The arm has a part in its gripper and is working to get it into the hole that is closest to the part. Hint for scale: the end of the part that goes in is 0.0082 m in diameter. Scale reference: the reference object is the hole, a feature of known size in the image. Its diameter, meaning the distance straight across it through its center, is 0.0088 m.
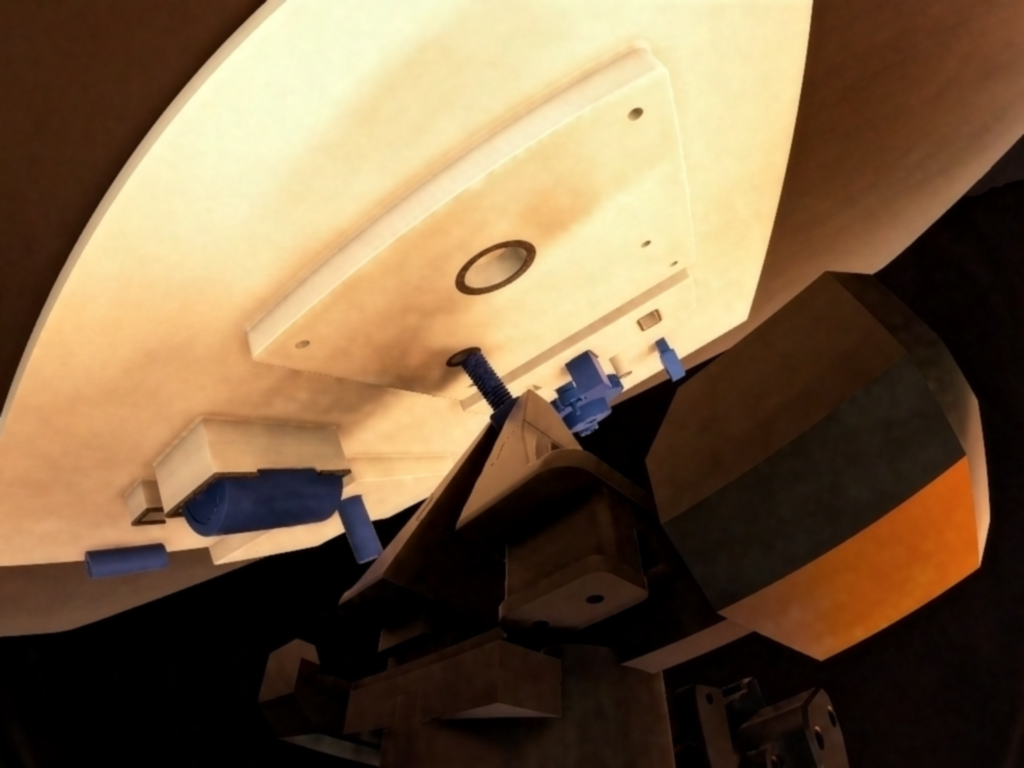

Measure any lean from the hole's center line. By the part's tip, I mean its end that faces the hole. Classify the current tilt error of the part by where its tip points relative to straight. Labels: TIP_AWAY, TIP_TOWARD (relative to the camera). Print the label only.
TIP_TOWARD

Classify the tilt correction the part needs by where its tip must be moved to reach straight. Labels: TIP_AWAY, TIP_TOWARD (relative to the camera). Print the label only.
TIP_AWAY

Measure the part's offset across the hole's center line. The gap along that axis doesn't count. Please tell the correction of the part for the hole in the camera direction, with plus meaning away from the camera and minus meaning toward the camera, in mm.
+2.0 mm

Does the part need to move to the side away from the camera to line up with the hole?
Yes

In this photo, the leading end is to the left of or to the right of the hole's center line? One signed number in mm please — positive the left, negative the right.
-2.0

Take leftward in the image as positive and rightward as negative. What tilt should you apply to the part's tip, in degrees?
-9.9°

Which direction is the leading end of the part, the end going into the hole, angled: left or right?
left
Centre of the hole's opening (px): [463, 357]
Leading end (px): [470, 357]
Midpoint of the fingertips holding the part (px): [520, 408]
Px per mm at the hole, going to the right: 3.0
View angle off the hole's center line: 68.7°
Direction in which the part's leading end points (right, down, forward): [-0.57, -0.80, 0.16]
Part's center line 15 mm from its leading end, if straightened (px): [488, 397]
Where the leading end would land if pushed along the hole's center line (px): [468, 352]
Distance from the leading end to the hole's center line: 2.8 mm
